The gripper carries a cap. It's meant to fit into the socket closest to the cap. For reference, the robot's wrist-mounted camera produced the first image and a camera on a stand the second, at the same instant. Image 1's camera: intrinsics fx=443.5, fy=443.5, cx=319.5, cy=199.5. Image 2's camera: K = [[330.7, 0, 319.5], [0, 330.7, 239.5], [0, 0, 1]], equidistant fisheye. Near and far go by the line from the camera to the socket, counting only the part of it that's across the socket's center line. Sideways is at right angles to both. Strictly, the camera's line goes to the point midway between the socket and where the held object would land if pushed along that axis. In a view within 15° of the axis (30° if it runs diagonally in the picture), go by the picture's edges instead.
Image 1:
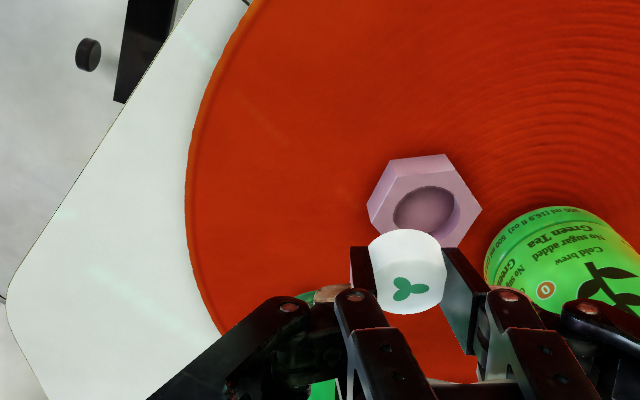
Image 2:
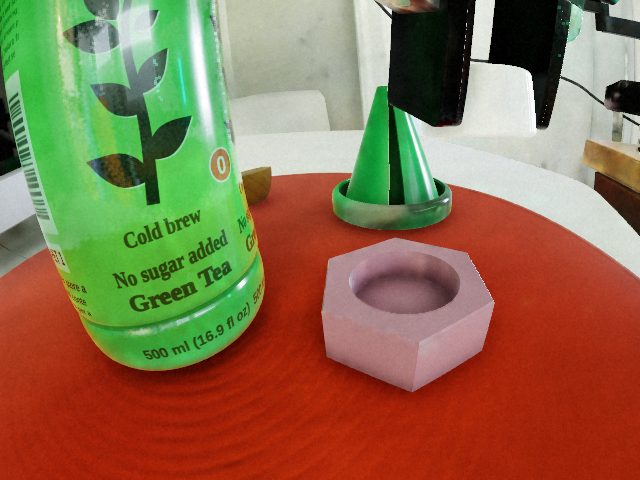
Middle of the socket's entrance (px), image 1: (426, 216)
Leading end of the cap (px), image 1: (402, 257)
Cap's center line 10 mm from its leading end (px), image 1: (405, 276)
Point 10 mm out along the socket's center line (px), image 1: (431, 227)
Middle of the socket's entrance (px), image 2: (405, 278)
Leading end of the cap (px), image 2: (478, 135)
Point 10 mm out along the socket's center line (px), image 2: (406, 247)
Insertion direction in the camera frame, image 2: [0.09, 0.89, 0.44]
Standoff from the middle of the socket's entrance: 39.5 mm
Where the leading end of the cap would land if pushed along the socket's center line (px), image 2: (466, 268)
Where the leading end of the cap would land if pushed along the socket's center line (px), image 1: (386, 208)
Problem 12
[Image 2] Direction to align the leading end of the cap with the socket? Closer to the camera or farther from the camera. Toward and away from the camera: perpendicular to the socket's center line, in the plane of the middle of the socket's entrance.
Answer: Closer
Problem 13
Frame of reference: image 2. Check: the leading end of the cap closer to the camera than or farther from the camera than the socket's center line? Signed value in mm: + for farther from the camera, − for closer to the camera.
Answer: +8.3
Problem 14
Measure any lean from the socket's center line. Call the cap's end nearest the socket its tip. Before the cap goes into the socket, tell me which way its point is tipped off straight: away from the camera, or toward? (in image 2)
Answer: Toward
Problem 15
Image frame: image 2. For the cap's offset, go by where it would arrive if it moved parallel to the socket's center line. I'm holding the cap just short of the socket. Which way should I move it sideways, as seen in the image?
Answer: Left.
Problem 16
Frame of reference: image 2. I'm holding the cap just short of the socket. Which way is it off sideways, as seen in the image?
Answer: Right.
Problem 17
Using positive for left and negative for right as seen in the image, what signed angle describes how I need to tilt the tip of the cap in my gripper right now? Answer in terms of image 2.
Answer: 4.0°
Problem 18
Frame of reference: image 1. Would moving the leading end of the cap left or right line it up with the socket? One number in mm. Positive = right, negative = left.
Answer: +15.9
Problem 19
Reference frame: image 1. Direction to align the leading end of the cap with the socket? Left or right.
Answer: Right
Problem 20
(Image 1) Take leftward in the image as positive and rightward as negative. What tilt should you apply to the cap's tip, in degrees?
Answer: 5.4°
